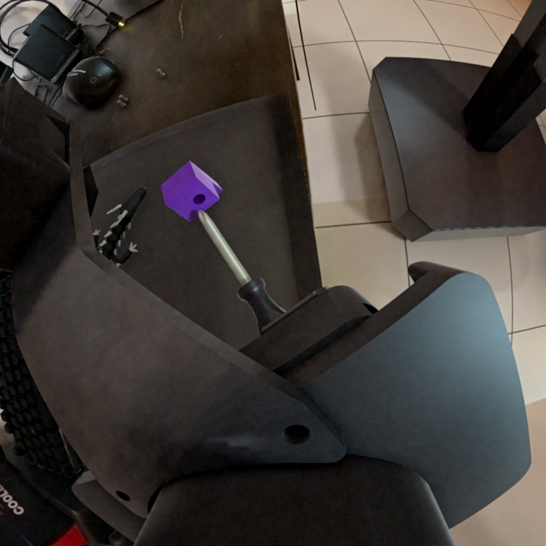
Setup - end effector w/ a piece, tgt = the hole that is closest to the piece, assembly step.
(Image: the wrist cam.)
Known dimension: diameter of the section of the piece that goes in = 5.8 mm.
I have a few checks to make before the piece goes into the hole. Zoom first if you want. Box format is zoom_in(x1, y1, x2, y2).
zoom_in(140, 180, 240, 280)
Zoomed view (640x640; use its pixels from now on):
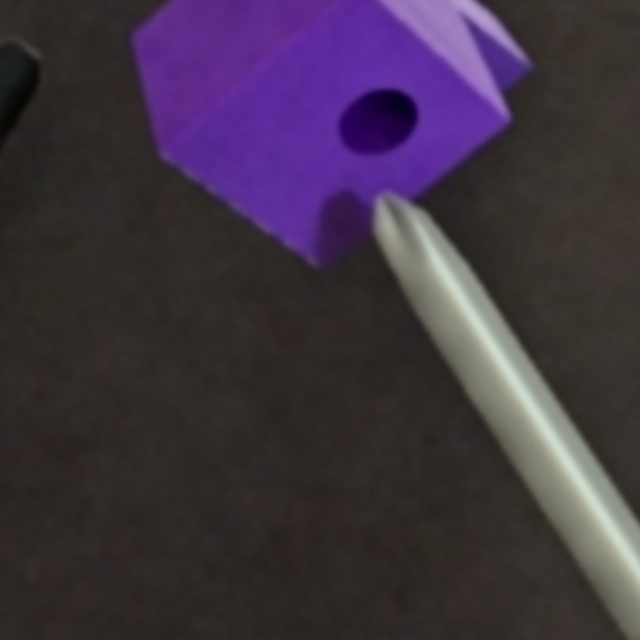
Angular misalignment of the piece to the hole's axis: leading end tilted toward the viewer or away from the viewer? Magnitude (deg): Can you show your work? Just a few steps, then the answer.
If it were straight, the piece would be seen about 43° from end-on
It's seen about 59° from end-on
Its rear end leans 59 - 43 = 16° away from the viewer, so its leading end points toward the viewer
So: Toward, 16°
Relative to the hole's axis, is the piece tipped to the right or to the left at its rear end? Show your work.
Leading end at (383, 197)
30 mm back along its center line: (552, 457)
If it were straight, that would be at (477, 438)
The difference has a component of 63.3 px to the right
At about 12.33 px/mm, that's 63.3 / 12.33 = 5.1 mm
Its rear end leans asin(5.1 / 30) = 10° that way, so its leading end points to the left
So: Right
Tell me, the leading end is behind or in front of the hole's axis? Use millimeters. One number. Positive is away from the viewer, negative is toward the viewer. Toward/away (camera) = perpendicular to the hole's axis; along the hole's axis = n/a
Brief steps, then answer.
Leading end at (383, 197), hole at (378, 122)
Gap along the axis ≈ 8.7 mm
Pushed straight in, it lands at (361, 139)
Its miss has a component of 8.7 px away from the viewer
Scale that way ≈ 8.08 px/mm
Offset = 8.7 / 8.08 = 1.1 mm
So: +1.1
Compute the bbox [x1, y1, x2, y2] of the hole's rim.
[337, 88, 418, 155]
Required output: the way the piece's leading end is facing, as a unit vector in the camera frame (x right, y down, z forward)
[-0.56, -0.80, 0.20]
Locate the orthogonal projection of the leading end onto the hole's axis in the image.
(401, 180)
